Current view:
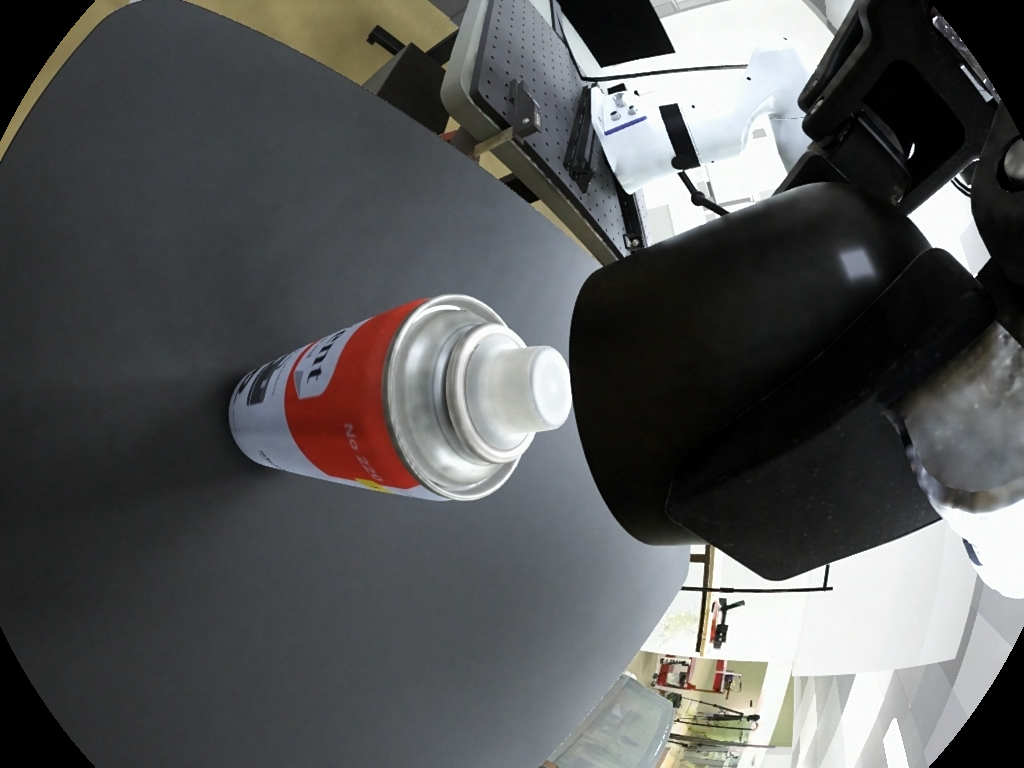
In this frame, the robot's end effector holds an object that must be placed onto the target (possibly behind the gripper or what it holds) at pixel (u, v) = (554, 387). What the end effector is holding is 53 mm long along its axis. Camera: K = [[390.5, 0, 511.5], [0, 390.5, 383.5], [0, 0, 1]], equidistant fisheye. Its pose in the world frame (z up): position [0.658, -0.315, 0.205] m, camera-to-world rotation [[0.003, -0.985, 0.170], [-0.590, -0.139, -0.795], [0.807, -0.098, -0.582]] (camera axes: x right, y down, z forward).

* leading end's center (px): (656, 400)
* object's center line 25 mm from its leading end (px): (788, 369)
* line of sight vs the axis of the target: 61°
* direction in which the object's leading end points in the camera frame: [-0.68, 0.21, 0.70]
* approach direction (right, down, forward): [-0.81, 0.10, 0.58]
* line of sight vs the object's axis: 65°
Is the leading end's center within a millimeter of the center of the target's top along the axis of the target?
no
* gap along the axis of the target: 21.3 mm
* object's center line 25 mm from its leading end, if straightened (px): (791, 387)
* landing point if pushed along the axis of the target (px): (556, 408)
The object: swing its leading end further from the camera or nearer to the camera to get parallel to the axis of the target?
nearer
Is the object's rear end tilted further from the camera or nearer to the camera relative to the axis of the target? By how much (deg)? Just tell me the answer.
nearer, 10°
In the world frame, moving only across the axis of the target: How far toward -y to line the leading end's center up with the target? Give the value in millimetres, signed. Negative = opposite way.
-0.8
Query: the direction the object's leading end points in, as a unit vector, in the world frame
[-0.09, -0.19, -0.98]
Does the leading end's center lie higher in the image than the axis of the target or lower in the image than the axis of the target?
lower
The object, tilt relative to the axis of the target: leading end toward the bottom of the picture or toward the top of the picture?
down
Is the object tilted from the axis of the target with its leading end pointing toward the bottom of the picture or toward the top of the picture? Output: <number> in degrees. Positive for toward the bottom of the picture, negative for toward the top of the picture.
7
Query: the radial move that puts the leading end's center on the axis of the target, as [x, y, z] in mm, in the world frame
[4.5, 0.8, 0.0]
